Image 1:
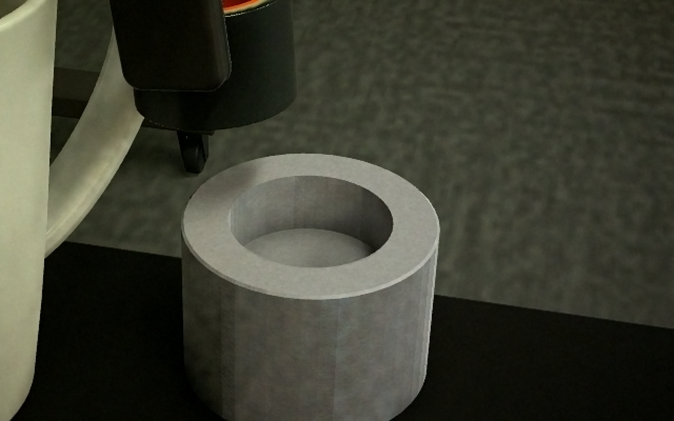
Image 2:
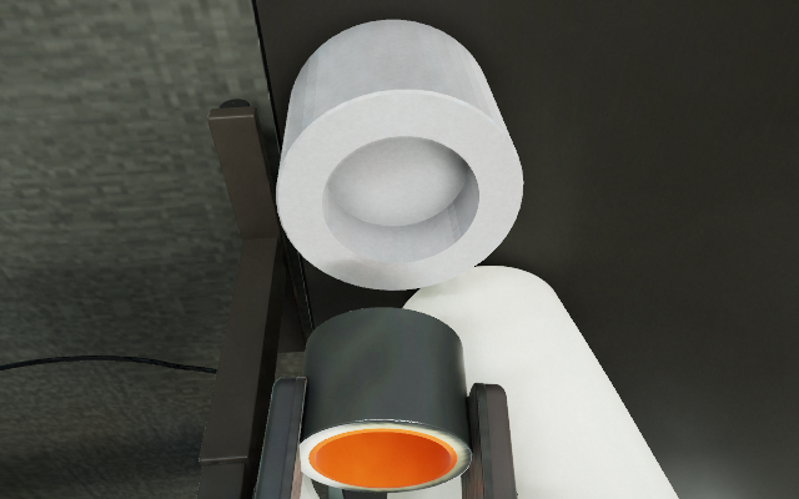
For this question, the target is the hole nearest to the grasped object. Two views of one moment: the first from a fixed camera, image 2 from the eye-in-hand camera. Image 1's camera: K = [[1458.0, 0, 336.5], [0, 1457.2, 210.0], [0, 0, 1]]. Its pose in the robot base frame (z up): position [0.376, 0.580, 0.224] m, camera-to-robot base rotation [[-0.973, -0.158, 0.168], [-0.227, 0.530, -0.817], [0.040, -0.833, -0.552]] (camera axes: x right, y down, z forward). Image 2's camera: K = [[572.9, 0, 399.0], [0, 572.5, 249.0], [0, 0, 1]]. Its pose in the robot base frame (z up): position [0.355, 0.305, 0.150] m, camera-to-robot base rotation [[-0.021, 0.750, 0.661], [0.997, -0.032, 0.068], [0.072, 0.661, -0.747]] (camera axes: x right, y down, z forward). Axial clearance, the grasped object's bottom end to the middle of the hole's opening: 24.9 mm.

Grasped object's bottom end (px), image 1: [216, 96]
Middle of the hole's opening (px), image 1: [310, 219]
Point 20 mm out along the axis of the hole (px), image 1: [313, 142]
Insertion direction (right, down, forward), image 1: [-0.04, 0.83, 0.55]
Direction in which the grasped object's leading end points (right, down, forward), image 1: [0.05, 0.88, 0.48]
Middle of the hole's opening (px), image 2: [401, 205]
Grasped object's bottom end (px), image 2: [384, 353]
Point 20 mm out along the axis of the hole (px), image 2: [408, 262]
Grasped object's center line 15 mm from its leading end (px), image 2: [383, 414]
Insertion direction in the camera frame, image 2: [-0.07, -0.66, 0.75]
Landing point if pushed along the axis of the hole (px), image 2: [379, 277]
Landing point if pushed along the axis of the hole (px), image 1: [217, 191]

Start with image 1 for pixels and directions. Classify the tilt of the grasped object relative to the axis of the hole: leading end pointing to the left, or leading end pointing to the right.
Right

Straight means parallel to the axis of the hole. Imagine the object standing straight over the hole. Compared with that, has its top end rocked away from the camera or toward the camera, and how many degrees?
Away from the camera, 5 degrees.

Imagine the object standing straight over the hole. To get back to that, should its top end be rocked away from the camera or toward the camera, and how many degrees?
Toward the camera, 5 degrees.

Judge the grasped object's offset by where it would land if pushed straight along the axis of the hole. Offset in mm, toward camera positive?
-11.1 mm

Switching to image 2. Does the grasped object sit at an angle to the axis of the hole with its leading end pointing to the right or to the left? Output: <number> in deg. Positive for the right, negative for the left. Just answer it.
4

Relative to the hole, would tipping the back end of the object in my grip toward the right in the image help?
Yes
